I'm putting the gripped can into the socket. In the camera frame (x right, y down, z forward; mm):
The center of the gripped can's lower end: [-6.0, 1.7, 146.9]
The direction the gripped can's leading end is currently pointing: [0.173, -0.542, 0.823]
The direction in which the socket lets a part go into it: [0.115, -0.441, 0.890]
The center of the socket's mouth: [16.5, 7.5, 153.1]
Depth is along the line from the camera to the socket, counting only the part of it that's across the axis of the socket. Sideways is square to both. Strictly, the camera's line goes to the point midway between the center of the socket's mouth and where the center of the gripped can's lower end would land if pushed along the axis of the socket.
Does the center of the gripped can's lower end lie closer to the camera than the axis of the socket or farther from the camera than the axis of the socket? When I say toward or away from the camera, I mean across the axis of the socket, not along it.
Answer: closer
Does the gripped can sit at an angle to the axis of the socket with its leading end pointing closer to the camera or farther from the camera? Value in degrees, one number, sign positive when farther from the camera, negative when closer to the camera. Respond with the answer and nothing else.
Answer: -7.3
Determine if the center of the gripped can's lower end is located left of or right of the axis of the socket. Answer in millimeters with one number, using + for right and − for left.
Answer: -23
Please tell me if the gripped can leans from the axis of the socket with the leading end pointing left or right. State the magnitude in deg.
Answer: right, 2.4°
